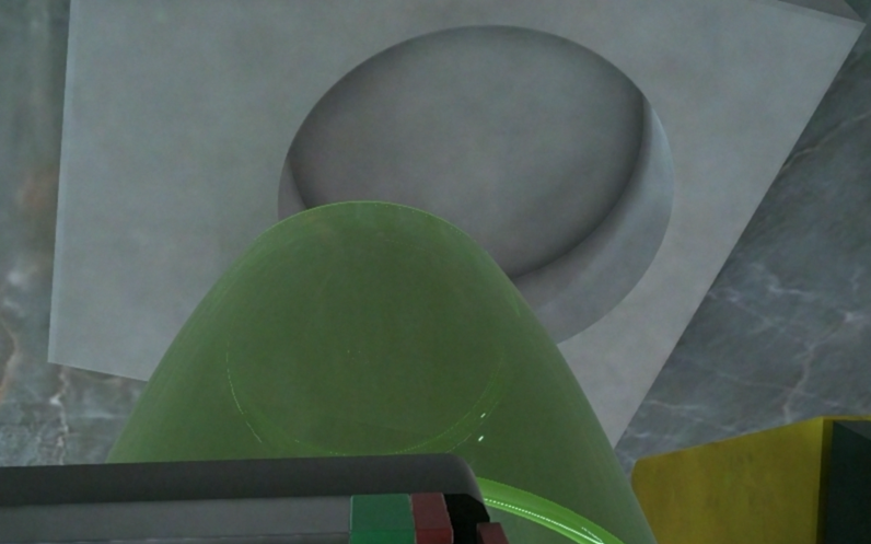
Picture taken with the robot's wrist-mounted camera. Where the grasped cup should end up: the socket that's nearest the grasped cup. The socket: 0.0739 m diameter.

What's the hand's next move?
Tilt the grasped cup's tail end 7 deg farther from the camera, pivoting on its leading end. Move the grasped cup 22.3 mm right and 22.2 mm closer to the camera. Then push it straight in.
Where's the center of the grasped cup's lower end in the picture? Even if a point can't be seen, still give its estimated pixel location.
[363, 340]
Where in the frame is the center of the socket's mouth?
[472, 215]
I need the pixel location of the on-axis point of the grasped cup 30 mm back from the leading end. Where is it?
[362, 433]
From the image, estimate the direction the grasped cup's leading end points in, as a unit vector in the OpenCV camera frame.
[0.02, -0.54, 0.84]
